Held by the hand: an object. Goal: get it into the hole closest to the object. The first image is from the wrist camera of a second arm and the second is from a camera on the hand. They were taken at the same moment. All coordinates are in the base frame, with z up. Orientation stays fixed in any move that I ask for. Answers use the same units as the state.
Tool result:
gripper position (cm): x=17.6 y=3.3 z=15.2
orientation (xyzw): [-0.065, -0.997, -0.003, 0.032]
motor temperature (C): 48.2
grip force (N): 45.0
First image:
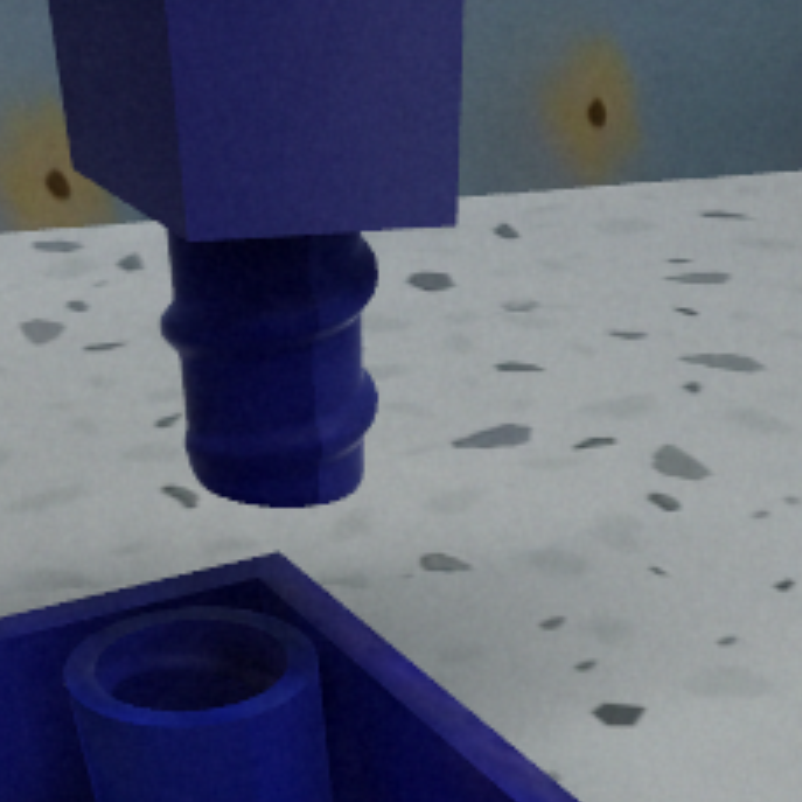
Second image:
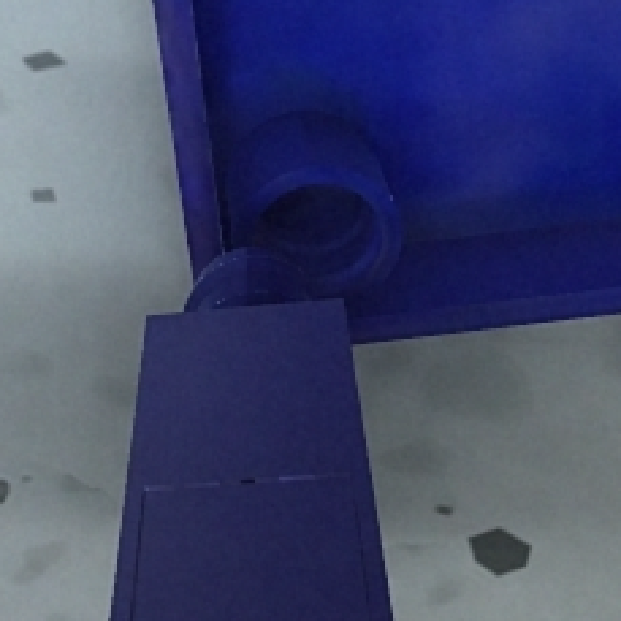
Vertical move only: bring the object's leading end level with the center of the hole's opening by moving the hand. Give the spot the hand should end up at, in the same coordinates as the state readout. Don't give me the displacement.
x=17.6 y=3.3 z=13.2
